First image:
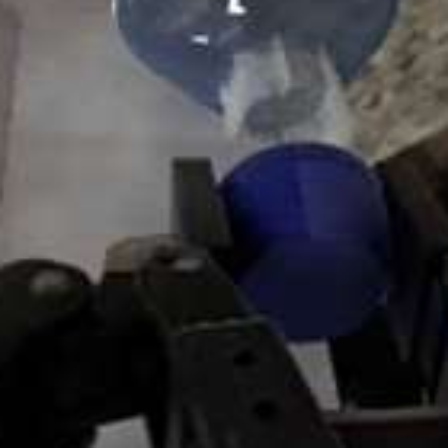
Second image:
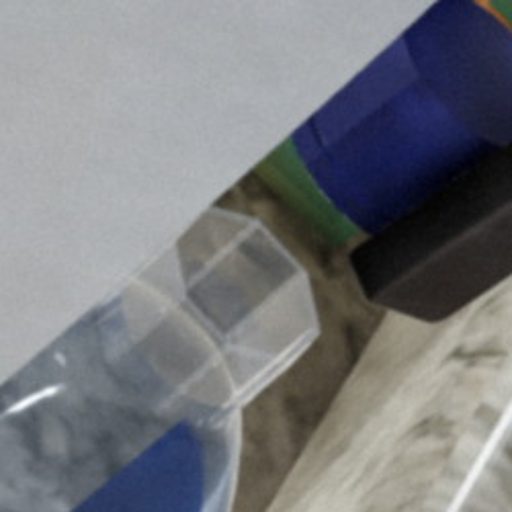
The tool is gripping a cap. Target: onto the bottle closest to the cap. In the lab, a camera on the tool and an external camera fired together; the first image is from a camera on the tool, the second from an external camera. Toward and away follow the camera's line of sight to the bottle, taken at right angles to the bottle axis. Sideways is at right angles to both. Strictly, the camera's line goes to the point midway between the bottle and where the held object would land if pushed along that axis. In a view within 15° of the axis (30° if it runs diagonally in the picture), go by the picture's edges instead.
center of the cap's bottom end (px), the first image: (295, 208)
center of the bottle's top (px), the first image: (291, 132)
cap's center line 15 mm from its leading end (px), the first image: (306, 266)
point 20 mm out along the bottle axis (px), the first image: (306, 199)
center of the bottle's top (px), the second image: (244, 284)
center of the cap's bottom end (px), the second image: (372, 158)
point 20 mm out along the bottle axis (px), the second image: (332, 206)
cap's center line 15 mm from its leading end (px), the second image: (444, 96)
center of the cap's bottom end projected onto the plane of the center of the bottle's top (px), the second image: (255, 262)
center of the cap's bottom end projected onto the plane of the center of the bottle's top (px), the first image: (277, 117)

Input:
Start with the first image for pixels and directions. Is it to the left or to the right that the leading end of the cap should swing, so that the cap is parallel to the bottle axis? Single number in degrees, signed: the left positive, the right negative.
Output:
0

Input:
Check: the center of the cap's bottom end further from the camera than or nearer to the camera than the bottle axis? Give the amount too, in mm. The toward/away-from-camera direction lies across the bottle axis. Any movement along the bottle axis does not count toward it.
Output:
nearer, 4.7 mm

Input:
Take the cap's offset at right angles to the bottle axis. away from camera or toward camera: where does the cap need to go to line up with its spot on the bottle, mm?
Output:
away from camera, 4.7 mm

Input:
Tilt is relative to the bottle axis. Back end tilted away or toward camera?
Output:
toward
